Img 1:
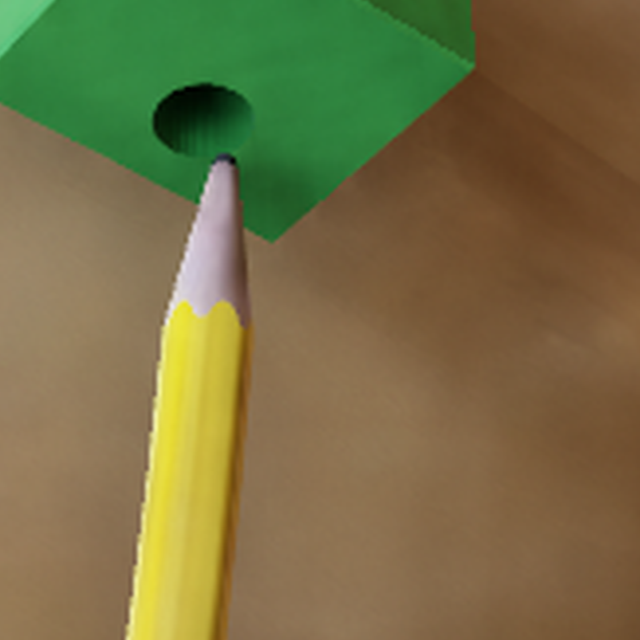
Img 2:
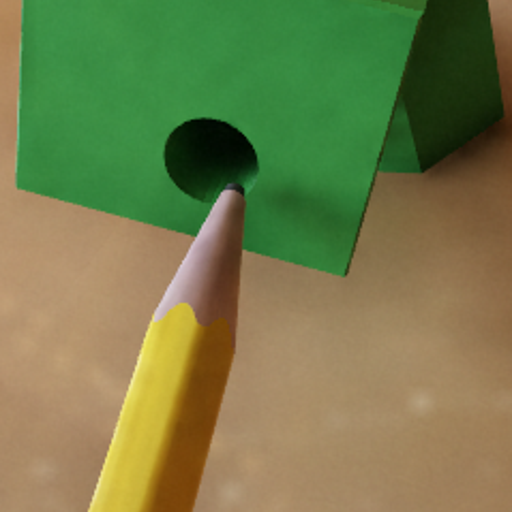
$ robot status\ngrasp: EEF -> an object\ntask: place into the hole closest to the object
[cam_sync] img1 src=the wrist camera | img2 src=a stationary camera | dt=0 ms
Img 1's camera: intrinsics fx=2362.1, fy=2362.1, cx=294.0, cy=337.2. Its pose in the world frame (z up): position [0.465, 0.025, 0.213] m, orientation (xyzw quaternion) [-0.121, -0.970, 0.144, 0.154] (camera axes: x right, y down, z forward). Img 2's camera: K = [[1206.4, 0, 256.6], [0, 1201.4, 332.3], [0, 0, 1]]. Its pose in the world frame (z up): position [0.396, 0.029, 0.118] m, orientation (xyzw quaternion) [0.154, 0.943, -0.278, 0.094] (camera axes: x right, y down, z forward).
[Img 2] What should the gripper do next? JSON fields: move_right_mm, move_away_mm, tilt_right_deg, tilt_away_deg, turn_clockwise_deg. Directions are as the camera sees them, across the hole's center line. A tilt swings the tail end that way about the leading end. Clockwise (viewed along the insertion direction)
{"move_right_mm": -2.8, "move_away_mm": 0.0, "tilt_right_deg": -4, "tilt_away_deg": -10, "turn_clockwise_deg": 0}
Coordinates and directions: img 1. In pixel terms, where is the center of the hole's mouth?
(203, 121)
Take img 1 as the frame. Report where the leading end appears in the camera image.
(226, 154)
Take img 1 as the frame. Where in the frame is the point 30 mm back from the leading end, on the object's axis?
(188, 484)
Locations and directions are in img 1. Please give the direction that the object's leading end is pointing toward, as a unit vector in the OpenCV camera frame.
[0.08, -0.86, 0.50]
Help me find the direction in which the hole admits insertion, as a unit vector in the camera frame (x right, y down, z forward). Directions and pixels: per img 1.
[0.00, -0.77, 0.64]
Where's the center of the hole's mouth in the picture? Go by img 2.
(211, 162)
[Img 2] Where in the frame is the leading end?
(236, 187)
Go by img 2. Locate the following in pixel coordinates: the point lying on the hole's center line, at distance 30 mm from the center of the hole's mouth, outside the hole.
(103, 408)
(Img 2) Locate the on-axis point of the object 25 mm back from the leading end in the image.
(161, 434)
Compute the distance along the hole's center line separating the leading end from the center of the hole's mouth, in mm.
1.7 mm
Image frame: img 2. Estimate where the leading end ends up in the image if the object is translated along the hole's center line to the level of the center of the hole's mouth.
(241, 175)
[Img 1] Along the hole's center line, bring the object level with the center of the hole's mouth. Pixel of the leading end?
(226, 139)
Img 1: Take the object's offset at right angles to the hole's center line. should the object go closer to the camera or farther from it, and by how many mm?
closer to the camera, 2.0 mm
